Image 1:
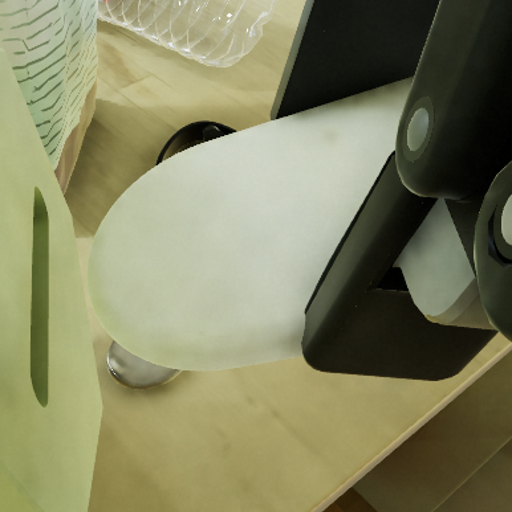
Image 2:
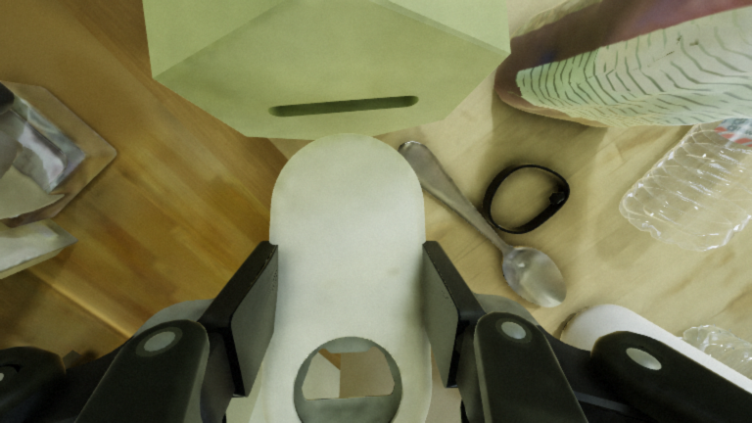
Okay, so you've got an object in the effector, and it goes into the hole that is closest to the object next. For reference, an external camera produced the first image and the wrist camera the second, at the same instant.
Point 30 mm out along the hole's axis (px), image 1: [194, 254]

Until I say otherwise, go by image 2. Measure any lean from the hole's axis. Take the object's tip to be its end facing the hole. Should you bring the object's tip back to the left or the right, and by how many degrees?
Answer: The left, 6°

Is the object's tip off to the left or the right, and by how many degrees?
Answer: The right, 6°
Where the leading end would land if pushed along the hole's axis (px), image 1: [41, 284]
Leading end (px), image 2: [349, 134]
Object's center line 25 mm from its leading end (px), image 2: [349, 204]

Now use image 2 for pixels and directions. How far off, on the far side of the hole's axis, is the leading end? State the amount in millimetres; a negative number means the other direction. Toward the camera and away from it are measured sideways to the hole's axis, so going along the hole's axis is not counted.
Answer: 1
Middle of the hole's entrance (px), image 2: [345, 106]
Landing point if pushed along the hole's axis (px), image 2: [346, 107]
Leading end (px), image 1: [89, 275]

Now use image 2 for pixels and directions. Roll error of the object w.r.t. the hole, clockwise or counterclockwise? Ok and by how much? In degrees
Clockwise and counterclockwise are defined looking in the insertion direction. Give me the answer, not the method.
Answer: 1° clockwise

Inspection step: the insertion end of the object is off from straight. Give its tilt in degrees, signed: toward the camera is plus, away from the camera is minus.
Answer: -12°

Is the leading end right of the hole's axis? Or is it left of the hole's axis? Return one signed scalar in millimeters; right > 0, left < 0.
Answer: 1
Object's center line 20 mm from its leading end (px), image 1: [189, 249]
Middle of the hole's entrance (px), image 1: [40, 285]

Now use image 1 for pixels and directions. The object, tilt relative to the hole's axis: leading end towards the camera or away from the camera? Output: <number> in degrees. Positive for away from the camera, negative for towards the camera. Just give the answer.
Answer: 13

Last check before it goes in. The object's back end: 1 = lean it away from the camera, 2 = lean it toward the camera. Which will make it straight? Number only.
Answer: 1
